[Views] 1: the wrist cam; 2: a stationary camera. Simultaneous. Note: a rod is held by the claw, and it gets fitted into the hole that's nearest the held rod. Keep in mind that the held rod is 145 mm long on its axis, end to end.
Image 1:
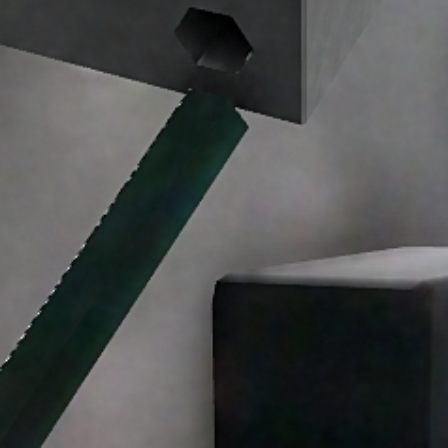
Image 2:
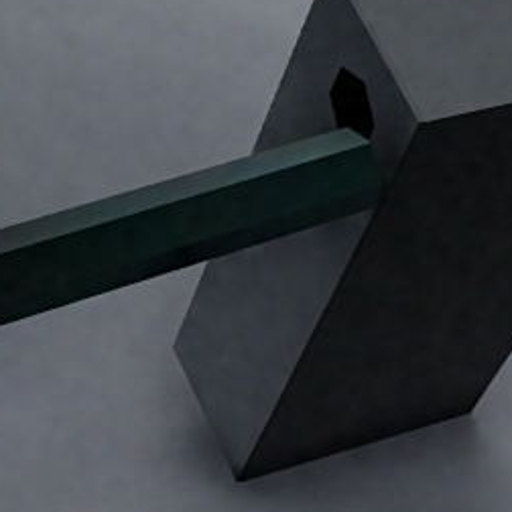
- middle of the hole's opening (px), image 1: (213, 41)
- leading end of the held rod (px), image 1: (212, 115)
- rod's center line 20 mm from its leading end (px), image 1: (110, 269)
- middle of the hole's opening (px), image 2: (351, 109)
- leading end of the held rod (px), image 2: (359, 167)
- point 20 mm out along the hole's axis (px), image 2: (165, 149)
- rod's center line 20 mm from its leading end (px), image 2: (172, 225)
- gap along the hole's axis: 2.9 mm
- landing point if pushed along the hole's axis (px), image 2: (386, 161)
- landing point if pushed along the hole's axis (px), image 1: (226, 95)
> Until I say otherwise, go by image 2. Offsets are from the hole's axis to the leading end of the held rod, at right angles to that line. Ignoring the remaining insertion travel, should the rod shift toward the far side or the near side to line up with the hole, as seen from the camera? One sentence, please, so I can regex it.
It should shift toward the far side.
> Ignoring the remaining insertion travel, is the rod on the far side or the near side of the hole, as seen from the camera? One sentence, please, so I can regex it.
It is on the near side.
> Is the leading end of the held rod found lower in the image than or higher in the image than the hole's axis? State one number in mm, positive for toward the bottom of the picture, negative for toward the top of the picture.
5.6
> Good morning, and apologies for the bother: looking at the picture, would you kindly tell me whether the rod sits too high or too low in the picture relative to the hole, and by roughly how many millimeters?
Too low, by 5.6 mm
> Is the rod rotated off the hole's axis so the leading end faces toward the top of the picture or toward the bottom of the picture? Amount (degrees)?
3 degrees up
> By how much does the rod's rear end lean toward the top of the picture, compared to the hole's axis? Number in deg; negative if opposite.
-3
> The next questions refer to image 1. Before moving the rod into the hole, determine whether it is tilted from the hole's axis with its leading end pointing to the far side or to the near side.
near side
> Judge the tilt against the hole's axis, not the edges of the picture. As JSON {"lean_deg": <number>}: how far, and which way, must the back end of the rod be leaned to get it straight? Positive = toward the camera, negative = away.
{"lean_deg": 3}
